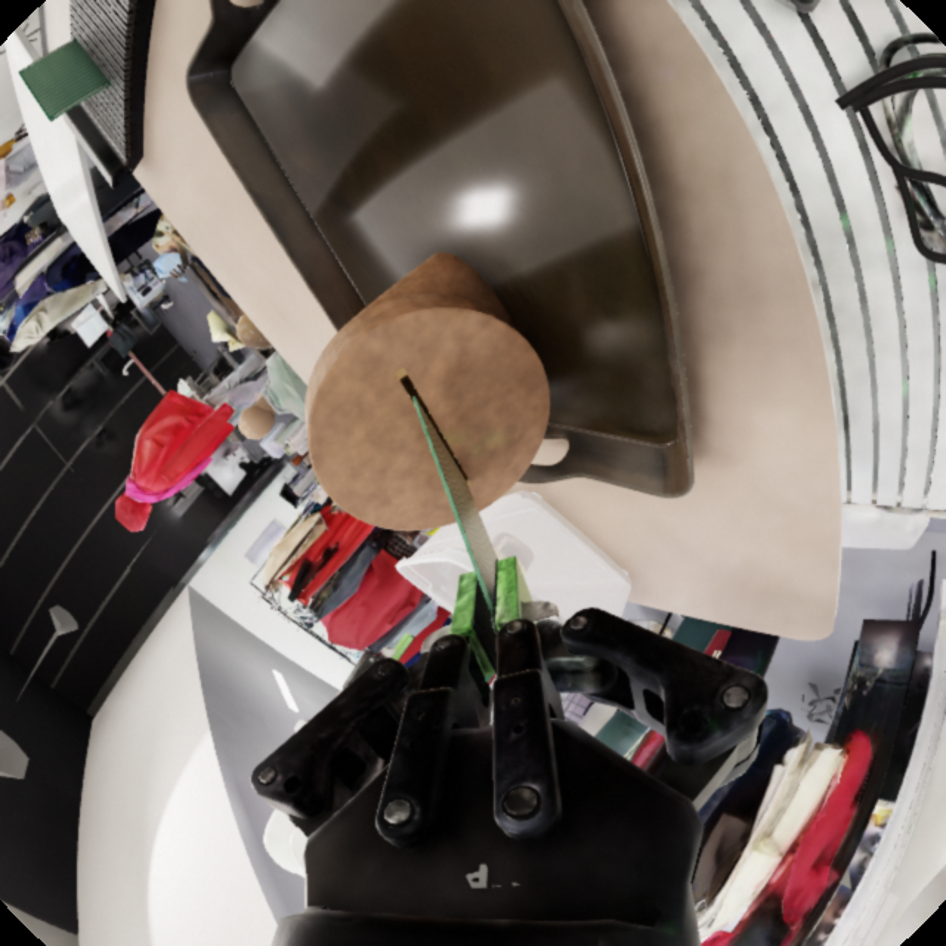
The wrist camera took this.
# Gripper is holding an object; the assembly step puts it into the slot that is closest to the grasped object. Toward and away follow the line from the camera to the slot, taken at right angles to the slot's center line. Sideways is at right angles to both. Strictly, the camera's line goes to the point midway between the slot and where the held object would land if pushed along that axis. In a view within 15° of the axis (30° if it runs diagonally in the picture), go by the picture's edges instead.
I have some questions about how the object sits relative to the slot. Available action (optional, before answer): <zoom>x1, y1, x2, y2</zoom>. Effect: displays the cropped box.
<zoom>290, 290, 620, 620</zoom>
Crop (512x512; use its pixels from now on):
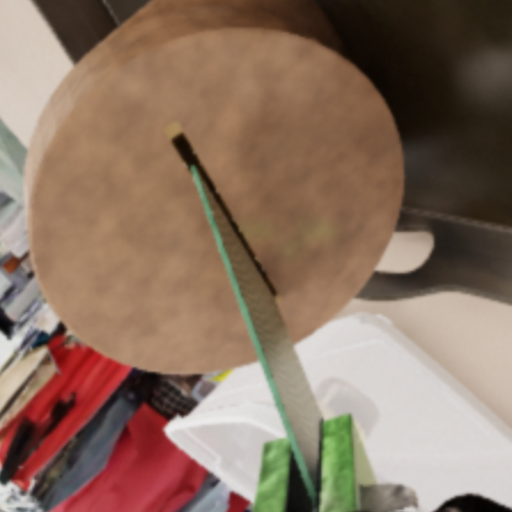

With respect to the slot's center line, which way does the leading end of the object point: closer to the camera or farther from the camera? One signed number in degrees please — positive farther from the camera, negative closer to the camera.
-10

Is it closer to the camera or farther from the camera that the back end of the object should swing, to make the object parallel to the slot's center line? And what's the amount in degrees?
10 degrees closer

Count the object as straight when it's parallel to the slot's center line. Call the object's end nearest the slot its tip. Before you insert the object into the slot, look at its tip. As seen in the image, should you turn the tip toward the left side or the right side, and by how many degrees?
The left side, 7 degrees

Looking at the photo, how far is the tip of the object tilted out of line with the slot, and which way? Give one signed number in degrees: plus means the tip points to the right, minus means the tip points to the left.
7°

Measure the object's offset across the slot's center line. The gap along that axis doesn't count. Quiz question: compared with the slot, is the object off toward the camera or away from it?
Away from it

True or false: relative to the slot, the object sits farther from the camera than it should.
True

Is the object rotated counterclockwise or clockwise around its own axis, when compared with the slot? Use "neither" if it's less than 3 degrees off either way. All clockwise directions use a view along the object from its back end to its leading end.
neither
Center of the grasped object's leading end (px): (237, 240)
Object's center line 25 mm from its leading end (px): (256, 290)
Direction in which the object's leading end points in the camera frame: [-0.31, -0.72, 0.62]
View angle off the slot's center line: 35 degrees
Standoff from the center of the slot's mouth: 7 mm
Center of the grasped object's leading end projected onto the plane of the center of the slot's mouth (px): (231, 230)
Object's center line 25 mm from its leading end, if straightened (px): (259, 278)
